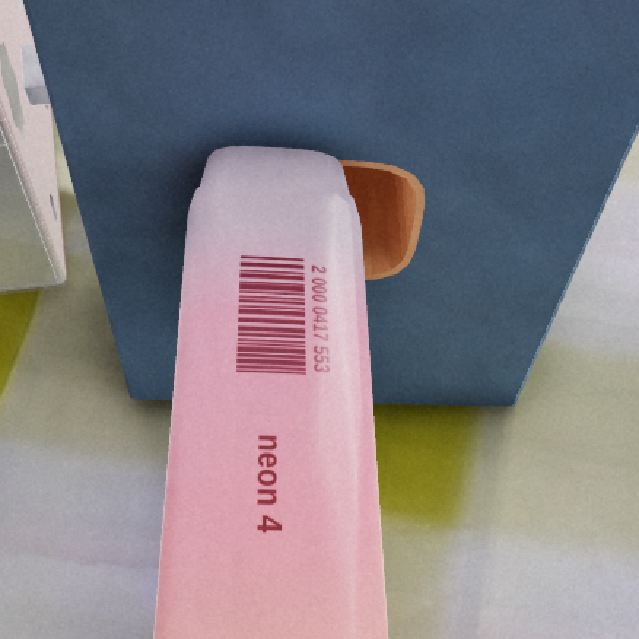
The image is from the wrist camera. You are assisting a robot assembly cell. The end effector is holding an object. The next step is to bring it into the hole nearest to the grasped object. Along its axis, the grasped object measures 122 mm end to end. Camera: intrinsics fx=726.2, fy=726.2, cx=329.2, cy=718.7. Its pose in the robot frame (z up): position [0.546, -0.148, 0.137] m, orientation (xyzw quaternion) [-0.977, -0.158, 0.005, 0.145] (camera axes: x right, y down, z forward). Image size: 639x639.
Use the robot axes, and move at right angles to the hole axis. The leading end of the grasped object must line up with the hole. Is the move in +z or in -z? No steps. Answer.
-z

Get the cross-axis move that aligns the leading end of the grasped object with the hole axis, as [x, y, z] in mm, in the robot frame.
[6.7, 2.4, -8.0]

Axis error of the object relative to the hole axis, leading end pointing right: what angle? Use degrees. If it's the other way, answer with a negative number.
1

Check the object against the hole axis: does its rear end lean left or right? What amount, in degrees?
Left, 1 deg

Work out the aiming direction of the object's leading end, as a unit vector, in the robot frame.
[-0.33, 0.94, -0.09]

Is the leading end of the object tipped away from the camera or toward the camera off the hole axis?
Away

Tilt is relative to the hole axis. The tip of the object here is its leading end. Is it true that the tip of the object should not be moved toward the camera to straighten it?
No

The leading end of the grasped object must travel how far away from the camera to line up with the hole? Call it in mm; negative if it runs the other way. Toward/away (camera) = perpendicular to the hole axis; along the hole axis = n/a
8.2

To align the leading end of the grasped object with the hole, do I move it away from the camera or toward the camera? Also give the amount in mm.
Away, 8.2 mm
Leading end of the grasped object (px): (275, 183)
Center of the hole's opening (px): (319, 224)
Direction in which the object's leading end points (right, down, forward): [-0.02, -0.93, 0.37]
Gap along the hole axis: 1.5 mm
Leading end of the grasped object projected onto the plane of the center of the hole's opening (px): (275, 175)
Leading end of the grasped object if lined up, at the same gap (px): (320, 231)
